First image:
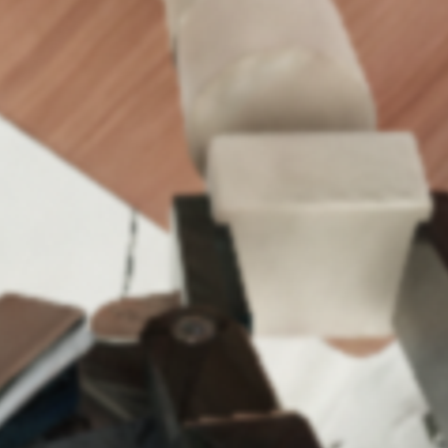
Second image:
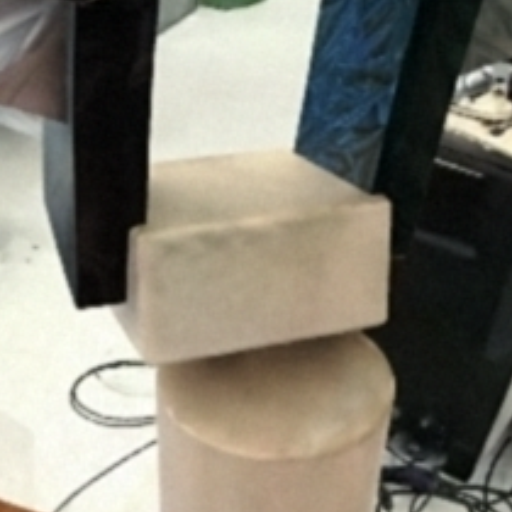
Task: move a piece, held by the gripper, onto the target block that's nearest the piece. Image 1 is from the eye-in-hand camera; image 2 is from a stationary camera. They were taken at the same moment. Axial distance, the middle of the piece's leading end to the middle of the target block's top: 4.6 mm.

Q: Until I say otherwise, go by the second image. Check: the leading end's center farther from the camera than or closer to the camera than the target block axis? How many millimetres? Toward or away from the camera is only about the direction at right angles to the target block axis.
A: 7.4 mm farther
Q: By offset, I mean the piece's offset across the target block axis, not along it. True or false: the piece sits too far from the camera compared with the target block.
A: True
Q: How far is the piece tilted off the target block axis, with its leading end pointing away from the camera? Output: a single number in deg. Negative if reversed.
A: -13
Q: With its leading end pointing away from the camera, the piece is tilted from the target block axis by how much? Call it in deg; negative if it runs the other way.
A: -13
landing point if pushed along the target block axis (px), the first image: (295, 184)
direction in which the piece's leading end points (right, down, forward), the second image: [-0.02, 0.89, 0.47]
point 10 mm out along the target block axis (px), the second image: (281, 303)
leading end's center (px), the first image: (300, 201)
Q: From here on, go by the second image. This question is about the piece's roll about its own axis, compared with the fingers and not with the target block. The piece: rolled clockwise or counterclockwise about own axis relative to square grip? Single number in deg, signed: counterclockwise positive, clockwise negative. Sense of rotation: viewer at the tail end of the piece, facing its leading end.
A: 1
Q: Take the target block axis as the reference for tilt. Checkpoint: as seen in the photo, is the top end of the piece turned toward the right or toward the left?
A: left
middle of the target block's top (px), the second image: (276, 371)
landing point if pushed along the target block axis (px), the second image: (229, 331)
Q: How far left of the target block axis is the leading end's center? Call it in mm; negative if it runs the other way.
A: 5.9
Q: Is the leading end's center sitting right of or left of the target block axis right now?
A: left
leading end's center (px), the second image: (231, 301)
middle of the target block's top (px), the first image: (282, 134)
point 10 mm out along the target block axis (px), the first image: (291, 168)
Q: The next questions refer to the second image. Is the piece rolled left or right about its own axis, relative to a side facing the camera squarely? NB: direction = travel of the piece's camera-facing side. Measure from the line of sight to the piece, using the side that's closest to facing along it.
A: right
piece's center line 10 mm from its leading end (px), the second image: (228, 222)
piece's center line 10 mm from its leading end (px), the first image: (308, 251)
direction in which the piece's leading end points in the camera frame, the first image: [-0.01, -0.71, 0.70]
